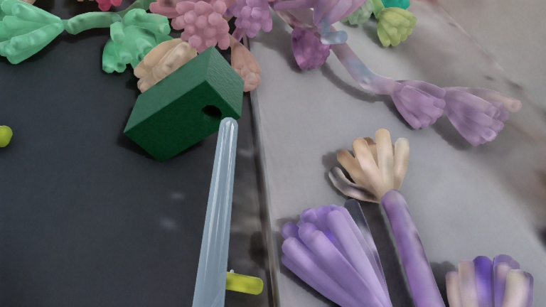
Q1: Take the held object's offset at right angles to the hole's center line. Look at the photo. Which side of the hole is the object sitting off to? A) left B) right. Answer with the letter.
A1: B

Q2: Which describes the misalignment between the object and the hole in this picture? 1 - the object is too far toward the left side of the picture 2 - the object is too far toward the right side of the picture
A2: 2

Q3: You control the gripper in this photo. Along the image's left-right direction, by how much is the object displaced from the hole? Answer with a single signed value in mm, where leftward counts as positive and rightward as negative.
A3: -7.2 mm

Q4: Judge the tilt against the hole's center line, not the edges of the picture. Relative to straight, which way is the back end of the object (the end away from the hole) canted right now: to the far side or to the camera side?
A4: Camera side

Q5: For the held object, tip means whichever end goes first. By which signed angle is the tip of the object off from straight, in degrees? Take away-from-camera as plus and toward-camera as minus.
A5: +9°

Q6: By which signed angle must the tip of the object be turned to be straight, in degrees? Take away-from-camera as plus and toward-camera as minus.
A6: -9°

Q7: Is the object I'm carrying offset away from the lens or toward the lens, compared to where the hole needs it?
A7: It's offset away from the lens.

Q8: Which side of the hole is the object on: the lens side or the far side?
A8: the far side
